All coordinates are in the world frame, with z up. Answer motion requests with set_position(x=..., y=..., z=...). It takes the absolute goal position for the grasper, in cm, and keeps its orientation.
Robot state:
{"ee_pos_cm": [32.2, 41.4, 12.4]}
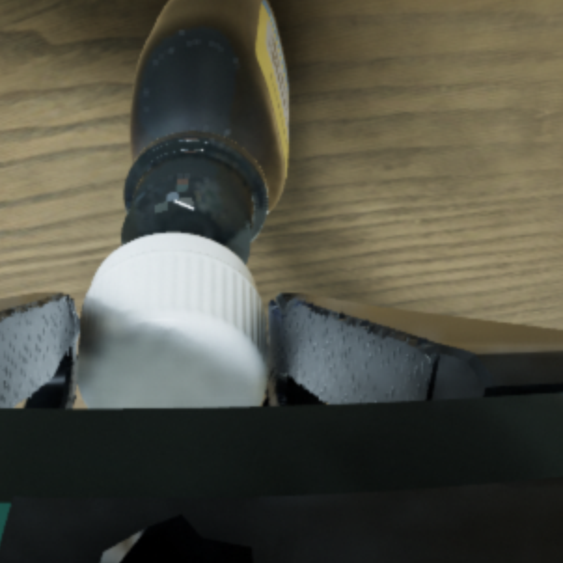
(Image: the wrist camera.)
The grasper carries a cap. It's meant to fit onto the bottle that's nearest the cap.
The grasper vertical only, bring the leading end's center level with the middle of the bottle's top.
set_position(x=32.2, y=41.4, z=11.1)
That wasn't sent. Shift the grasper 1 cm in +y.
set_position(x=32.2, y=42.4, z=12.4)
